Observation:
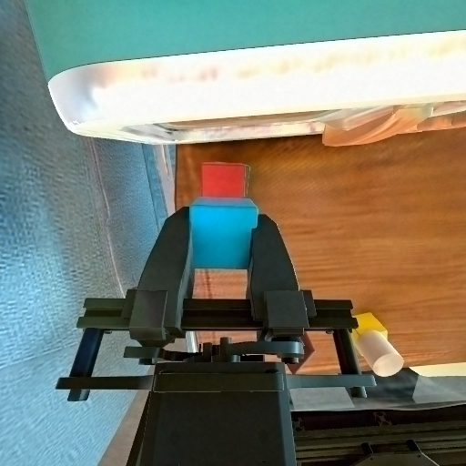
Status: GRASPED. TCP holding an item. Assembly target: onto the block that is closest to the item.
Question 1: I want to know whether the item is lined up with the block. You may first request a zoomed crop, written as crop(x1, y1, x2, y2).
crop(130, 140, 310, 320)
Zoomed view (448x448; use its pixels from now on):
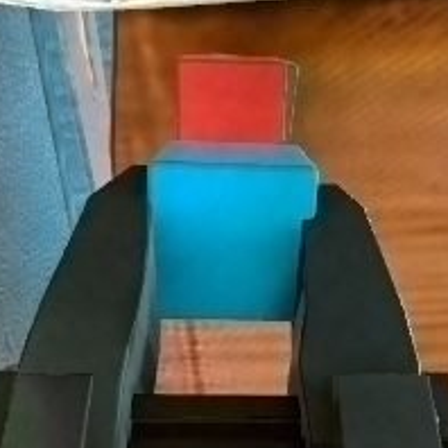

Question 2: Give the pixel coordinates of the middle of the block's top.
(230, 171)

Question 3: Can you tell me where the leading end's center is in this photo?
(231, 207)

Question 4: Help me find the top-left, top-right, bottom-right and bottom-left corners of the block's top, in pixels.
(174, 59), (287, 61), (279, 270), (179, 269)

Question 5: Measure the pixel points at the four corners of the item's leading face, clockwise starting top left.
(165, 139), (300, 144), (292, 270), (166, 266)

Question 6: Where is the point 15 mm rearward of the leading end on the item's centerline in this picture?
(231, 225)

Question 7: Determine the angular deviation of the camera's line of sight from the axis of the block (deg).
13.5

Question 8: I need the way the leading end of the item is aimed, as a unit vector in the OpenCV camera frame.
[-0.04, -0.28, 0.96]

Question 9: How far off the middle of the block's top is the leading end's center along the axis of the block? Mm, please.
Unclear from nearly end-on: roughly 28 to 45 mm. A side view would help.

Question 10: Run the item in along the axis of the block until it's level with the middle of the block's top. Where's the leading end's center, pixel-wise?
(232, 172)

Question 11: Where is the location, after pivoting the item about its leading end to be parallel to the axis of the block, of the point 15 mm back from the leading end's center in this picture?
(231, 229)

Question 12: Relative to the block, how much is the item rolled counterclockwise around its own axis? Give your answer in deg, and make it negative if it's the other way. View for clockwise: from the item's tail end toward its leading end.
-1.2

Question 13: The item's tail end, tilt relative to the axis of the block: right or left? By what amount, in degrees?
0.1 degrees left

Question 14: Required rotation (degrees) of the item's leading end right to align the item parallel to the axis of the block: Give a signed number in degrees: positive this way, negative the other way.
-0.1

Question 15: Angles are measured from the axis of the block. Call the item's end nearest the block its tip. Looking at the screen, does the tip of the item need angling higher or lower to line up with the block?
Higher

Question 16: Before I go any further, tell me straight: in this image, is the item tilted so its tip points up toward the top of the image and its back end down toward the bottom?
No
